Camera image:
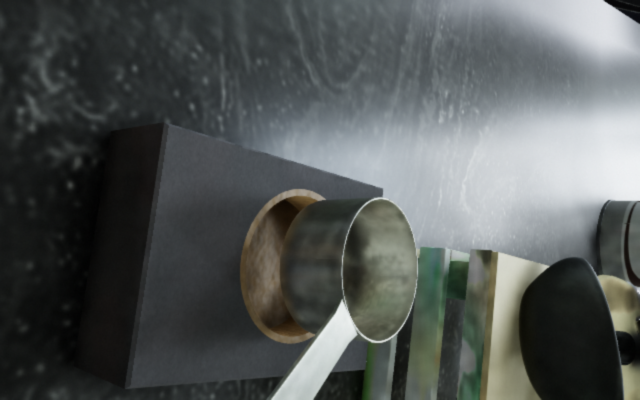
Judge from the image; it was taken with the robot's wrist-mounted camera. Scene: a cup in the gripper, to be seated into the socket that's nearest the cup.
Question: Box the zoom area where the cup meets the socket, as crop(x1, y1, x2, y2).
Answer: crop(200, 150, 430, 380)
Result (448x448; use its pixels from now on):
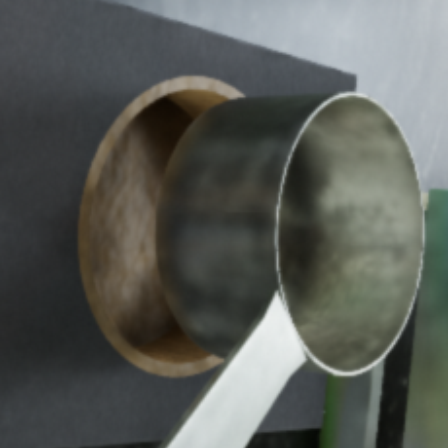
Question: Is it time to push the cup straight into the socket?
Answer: Not yet. Tilt the cup's back end 3° toward the bottom of the picture and 4° nearer to the camera, pivoting on its leading end. Then slide it straight in.
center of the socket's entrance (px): (194, 225)
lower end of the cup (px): (231, 227)
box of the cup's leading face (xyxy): [148, 103, 302, 354]
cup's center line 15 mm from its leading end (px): (308, 230)
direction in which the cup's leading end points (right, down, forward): [-0.79, 0.04, 0.61]
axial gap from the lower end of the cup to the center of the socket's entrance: 7.6 mm
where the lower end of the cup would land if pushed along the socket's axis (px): (198, 223)
